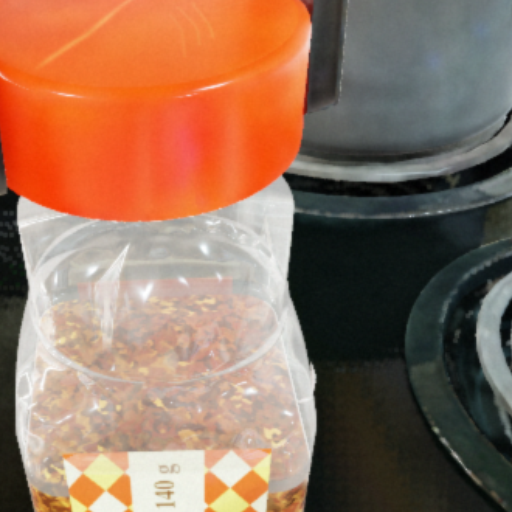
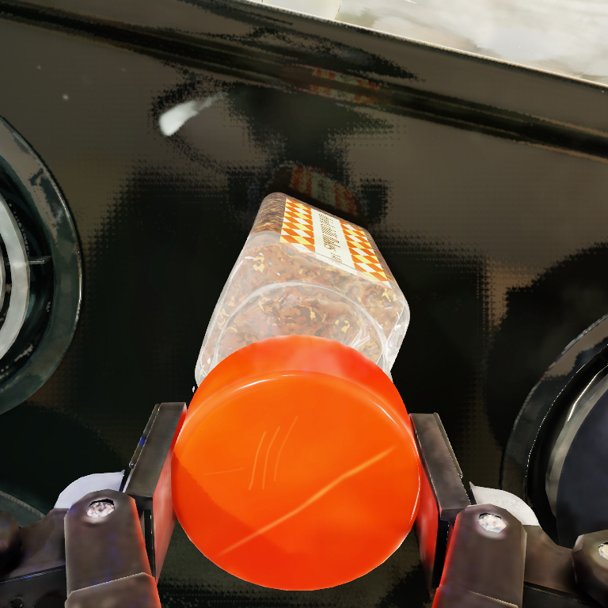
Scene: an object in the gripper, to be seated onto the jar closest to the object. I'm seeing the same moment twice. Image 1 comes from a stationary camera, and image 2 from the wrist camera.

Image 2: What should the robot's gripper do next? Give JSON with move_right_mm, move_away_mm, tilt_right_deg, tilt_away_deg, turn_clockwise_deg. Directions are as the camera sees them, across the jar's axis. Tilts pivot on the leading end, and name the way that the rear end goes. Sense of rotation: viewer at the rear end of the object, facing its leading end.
{"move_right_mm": 0.2, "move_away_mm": -5.1, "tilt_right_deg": 0, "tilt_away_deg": 1, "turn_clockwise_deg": 0}

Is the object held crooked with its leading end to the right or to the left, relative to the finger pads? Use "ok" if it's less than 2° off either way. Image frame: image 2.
ok
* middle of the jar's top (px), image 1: x=153, y=199
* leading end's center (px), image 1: x=141, y=133
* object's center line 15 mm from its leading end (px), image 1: x=138, y=54
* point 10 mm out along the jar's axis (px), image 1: x=151, y=151
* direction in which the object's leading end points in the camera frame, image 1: [0.07, 0.78, 0.63]
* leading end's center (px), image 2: x=297, y=439
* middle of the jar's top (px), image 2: x=299, y=399
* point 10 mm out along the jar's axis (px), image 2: x=298, y=418
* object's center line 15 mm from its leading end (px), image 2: x=295, y=473
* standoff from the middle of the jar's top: 11 mm
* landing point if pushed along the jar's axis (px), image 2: x=297, y=416
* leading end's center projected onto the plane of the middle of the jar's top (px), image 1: x=143, y=185

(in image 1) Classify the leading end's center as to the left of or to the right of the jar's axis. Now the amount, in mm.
left, 2 mm
